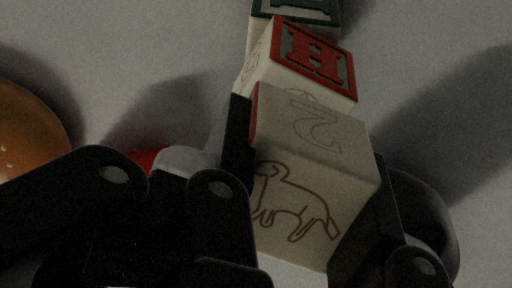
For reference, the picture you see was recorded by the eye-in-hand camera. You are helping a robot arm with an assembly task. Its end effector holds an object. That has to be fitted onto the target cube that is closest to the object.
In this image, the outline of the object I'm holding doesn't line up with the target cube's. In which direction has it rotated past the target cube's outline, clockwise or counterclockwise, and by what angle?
Counterclockwise, 5°.

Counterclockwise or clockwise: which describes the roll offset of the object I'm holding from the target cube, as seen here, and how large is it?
Counterclockwise, 5°.

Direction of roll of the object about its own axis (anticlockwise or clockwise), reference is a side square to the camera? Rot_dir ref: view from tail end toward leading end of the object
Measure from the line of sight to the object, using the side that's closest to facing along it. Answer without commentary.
clockwise

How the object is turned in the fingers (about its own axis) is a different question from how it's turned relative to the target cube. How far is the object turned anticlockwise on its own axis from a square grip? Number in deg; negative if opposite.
1

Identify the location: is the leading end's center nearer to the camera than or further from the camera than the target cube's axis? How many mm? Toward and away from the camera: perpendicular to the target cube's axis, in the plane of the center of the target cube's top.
nearer, 3.4 mm

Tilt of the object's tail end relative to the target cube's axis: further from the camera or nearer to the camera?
nearer

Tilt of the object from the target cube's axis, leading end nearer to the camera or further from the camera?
further

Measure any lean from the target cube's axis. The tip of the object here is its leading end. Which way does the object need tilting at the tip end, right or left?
Right

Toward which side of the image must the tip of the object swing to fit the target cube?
Right
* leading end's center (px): x=289, y=145
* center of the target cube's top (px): x=289, y=119
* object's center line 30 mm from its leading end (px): x=292, y=209
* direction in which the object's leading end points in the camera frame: [0.02, -0.48, 0.88]
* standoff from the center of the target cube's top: 17.5 mm
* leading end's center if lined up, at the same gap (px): x=287, y=155
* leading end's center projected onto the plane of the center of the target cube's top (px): x=290, y=109
